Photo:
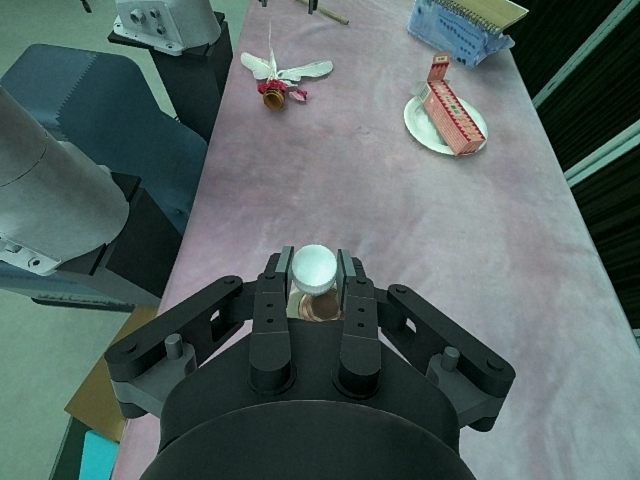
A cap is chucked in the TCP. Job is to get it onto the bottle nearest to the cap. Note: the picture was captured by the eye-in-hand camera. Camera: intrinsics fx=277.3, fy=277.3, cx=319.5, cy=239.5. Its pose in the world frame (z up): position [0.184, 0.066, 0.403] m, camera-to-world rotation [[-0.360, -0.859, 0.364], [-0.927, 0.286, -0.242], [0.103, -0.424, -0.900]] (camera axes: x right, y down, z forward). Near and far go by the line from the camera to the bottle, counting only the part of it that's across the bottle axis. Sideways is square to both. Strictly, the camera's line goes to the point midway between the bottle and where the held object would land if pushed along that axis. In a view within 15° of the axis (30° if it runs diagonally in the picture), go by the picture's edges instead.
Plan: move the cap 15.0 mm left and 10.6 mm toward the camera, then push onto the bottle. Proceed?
Not yet. That move goes the wrong way. Tilt the cap's top 5 degrees right and 2 degrees toward the camera, pivoting on its leading end. Move the cap 15.0 mm right and 10.6 mm toward the camera. Then push it straight on.
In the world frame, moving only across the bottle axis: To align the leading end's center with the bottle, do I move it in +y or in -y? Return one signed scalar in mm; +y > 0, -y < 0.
-3.9
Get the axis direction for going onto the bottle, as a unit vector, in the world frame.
[0.00, 0.00, -1.00]
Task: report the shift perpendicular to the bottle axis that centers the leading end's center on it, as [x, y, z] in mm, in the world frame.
[-17.9, -3.9, 0.0]
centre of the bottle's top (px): (326, 303)
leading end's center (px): (314, 274)
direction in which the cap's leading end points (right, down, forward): [-0.03, 0.49, 0.87]
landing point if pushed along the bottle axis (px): (312, 281)
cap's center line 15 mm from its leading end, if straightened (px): (316, 266)
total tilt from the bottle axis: 6 degrees
